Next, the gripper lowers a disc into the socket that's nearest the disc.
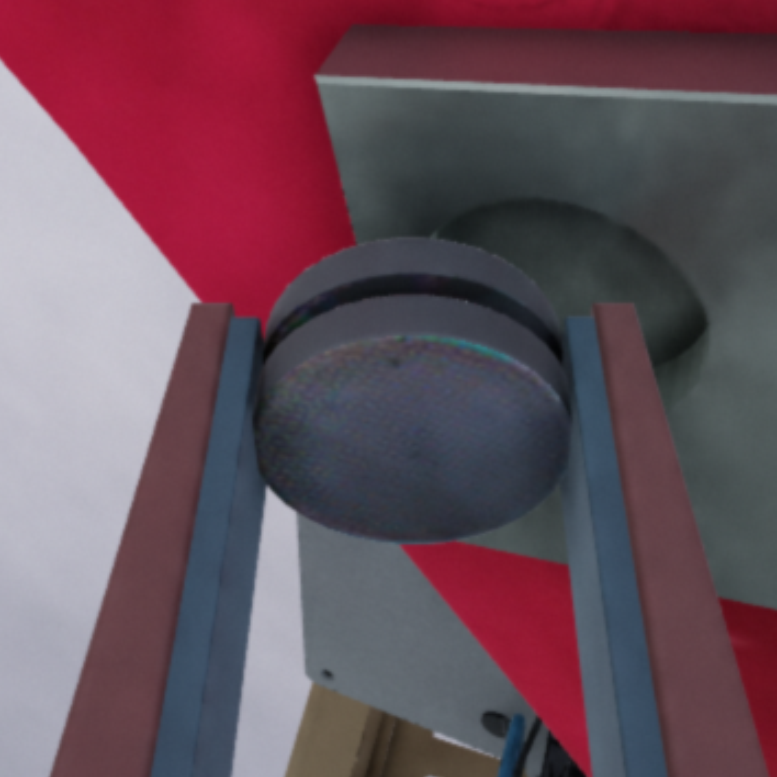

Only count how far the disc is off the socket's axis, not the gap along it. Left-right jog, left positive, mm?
-14.0 mm

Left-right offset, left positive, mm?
14.0 mm

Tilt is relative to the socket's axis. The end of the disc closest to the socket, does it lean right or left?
It leans left.

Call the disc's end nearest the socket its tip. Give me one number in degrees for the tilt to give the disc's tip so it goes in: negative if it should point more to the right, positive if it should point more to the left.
-19°

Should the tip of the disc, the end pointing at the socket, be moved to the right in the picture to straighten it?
Yes
